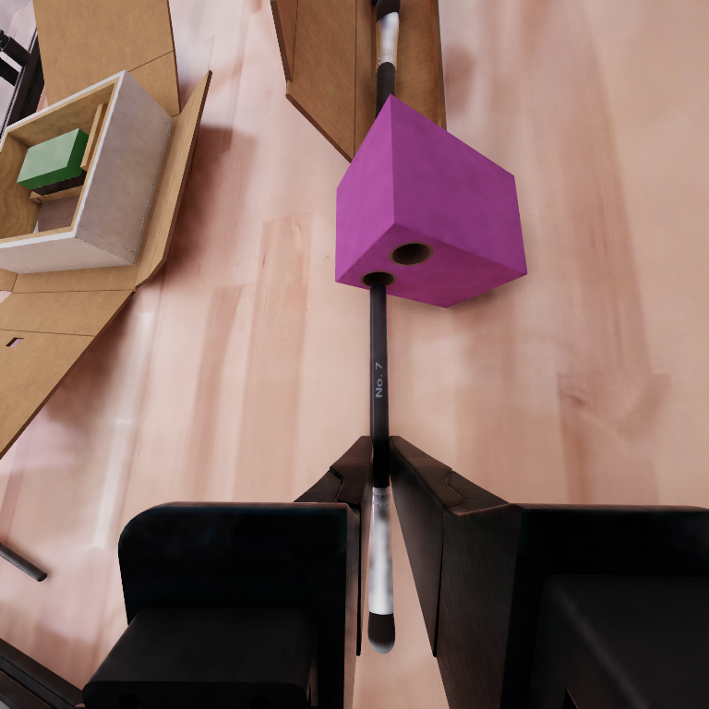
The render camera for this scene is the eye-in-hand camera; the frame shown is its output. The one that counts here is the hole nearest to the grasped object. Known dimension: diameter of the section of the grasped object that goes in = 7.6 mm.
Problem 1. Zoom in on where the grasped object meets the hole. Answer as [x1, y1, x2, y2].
[330, 250, 440, 360]
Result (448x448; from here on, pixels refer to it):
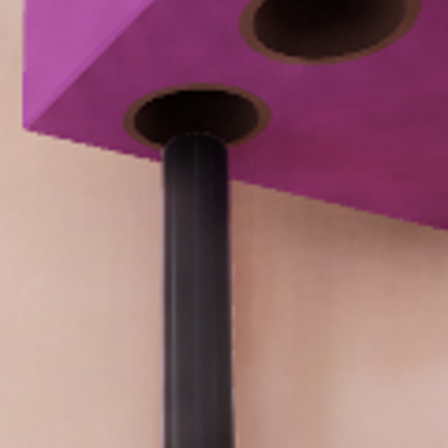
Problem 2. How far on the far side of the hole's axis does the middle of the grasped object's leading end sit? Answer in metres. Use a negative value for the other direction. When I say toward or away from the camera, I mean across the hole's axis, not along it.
0.003
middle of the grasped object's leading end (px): x=194, y=137
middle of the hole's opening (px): x=196, y=120
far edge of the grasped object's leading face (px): x=195, y=150
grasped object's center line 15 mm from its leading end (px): x=196, y=274
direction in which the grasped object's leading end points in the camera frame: [0.00, -0.99, 0.16]
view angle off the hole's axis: 63°
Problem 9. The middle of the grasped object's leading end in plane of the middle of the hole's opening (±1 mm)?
yes
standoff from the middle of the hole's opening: 0.000 m
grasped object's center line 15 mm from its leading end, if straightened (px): x=197, y=272
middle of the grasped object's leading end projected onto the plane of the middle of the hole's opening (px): x=194, y=134
